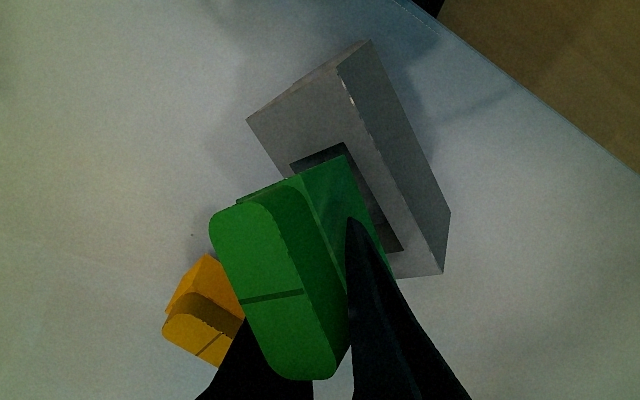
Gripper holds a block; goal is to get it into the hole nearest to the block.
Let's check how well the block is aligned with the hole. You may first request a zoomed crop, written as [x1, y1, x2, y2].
[90, 20, 470, 400]
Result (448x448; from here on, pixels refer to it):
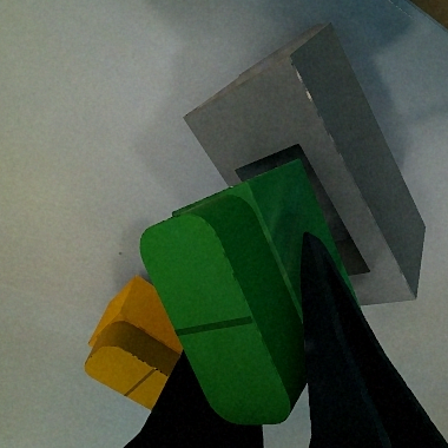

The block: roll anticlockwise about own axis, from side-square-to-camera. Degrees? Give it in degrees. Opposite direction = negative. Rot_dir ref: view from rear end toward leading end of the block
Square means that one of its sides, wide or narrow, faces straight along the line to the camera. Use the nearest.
-23.5

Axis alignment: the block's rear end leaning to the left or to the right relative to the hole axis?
left

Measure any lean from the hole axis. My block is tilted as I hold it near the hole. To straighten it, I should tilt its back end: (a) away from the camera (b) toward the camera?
a

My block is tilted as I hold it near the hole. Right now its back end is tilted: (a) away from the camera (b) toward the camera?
b
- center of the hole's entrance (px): [303, 221]
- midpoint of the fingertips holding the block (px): [274, 248]
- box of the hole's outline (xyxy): [234, 143, 370, 282]
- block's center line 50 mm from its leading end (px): [225, 313]
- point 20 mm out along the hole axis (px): [286, 252]
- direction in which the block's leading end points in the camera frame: [0.44, -0.28, 0.85]
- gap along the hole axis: 14.9 mm
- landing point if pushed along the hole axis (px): [308, 224]
